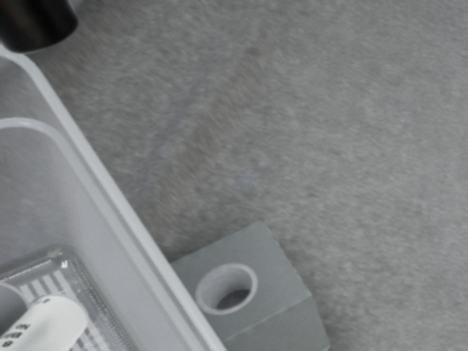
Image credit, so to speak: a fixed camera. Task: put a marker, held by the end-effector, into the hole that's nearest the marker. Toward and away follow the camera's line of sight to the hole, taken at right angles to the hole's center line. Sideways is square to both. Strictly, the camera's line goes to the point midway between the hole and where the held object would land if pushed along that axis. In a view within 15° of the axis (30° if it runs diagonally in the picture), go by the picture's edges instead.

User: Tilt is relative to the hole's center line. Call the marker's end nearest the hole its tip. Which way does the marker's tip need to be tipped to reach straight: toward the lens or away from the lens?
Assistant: Away from the lens, by 8°.

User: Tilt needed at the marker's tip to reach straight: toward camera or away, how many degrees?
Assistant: Away, 8°

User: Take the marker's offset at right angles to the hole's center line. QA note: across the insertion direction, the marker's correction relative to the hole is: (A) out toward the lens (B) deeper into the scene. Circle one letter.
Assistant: B

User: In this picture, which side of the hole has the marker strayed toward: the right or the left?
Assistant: It has strayed toward the left.

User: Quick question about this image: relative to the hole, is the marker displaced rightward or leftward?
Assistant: It's displaced leftward.

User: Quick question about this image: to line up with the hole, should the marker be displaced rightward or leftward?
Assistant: It should be displaced rightward.
